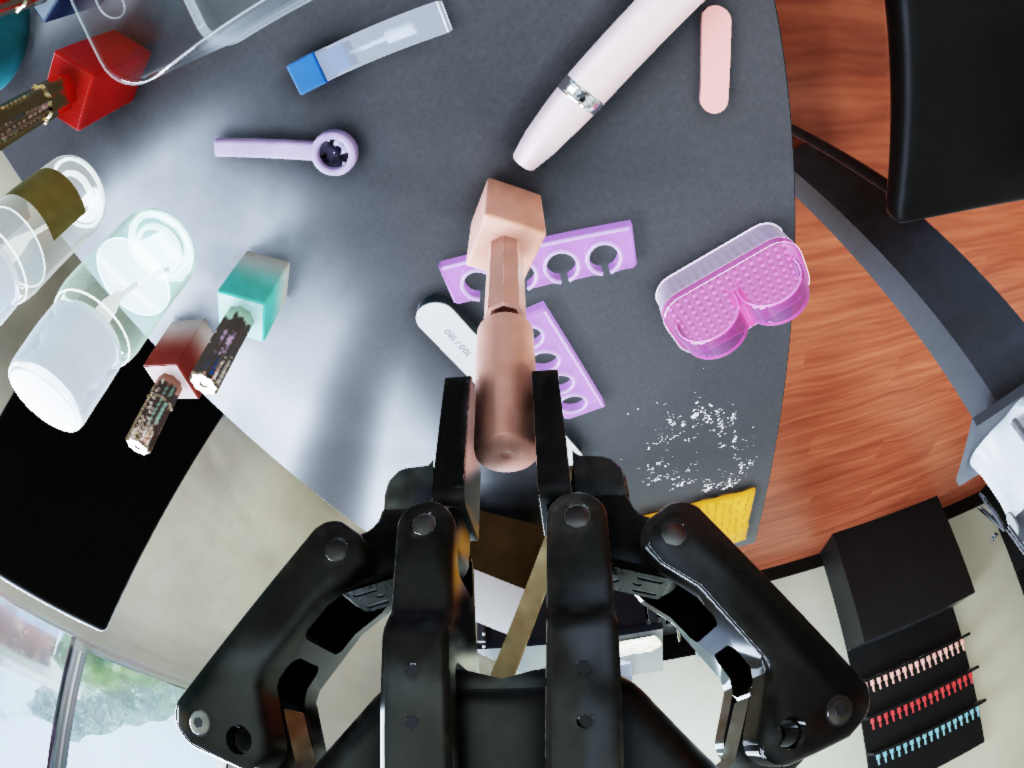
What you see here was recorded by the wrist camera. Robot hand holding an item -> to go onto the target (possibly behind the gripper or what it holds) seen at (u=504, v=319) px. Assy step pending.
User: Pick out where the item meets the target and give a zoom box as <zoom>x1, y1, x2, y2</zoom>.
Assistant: <zoom>390, 240, 600, 450</zoom>
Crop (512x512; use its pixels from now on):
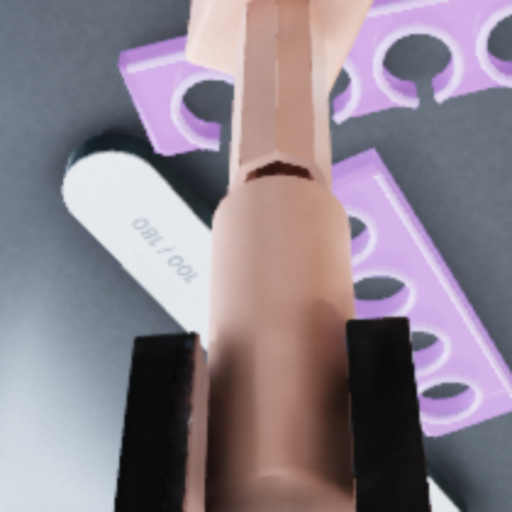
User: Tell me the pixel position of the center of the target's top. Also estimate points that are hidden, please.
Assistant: (280, 192)
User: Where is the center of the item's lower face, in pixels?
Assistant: (280, 230)
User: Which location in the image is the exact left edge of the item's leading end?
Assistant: (211, 230)
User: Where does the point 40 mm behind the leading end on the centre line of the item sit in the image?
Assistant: (284, 470)
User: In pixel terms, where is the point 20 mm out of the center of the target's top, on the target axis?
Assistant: (279, 298)
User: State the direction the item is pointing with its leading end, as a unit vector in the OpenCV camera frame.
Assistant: [-0.02, -0.71, 0.70]
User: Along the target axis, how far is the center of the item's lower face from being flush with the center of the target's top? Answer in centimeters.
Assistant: 0.48 cm
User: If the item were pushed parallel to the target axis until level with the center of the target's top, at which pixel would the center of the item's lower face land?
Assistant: (280, 206)
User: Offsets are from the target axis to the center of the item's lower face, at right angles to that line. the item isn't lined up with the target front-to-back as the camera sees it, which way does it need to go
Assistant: forward, toward the camera
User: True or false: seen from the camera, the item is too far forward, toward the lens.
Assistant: False
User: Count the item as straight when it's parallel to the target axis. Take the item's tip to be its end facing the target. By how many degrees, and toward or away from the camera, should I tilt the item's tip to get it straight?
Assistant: 2 degrees, toward the camera.
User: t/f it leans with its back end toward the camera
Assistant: true
